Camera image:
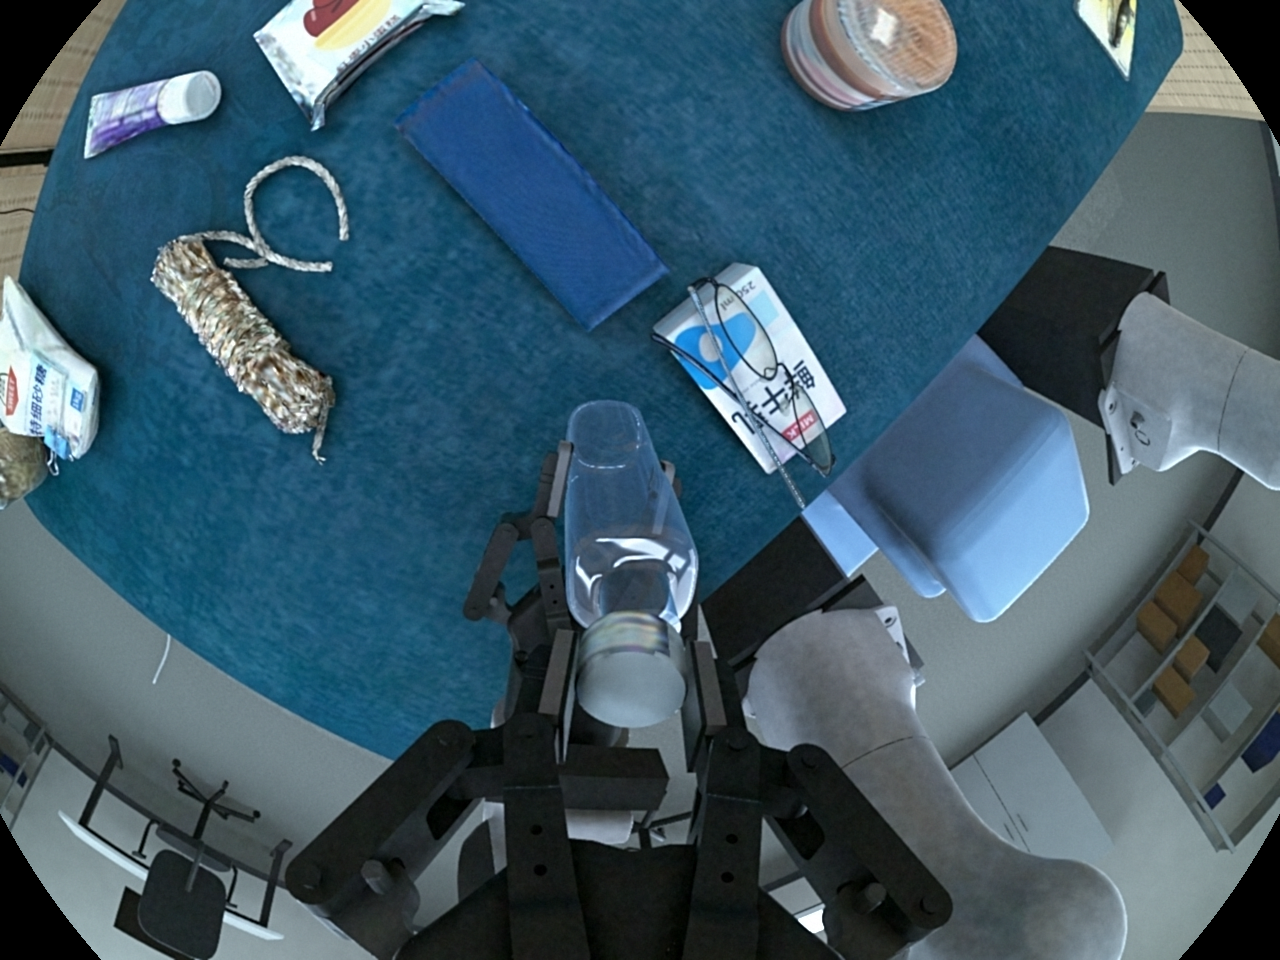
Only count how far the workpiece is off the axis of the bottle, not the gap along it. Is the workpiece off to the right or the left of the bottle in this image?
The left
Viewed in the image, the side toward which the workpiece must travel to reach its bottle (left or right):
Right
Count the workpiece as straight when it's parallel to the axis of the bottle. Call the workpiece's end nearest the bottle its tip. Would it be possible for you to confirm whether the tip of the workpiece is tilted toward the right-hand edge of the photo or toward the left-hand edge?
It is tilted toward the right-hand edge.
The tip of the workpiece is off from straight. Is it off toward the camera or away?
away
